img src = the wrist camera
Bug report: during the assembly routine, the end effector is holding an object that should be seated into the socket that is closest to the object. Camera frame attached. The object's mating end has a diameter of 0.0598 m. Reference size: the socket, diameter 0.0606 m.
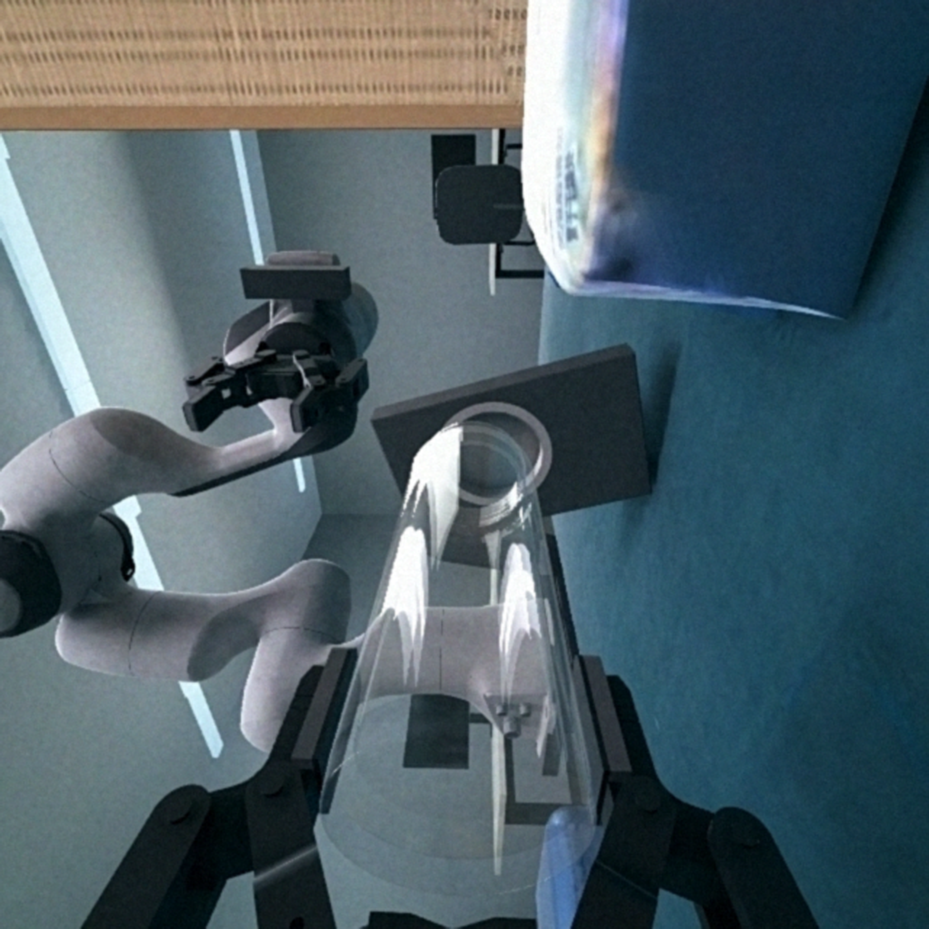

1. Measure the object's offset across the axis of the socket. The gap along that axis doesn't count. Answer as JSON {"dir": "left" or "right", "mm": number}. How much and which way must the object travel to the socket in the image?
{"dir": "right", "mm": 12}

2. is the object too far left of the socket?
yes

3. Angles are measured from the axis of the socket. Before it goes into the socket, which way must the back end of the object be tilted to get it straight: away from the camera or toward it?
The back end must be tilted 3° away from the camera.

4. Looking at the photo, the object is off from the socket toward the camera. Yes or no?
Yes

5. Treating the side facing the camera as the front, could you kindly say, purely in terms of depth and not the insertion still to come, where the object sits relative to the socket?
In front of it
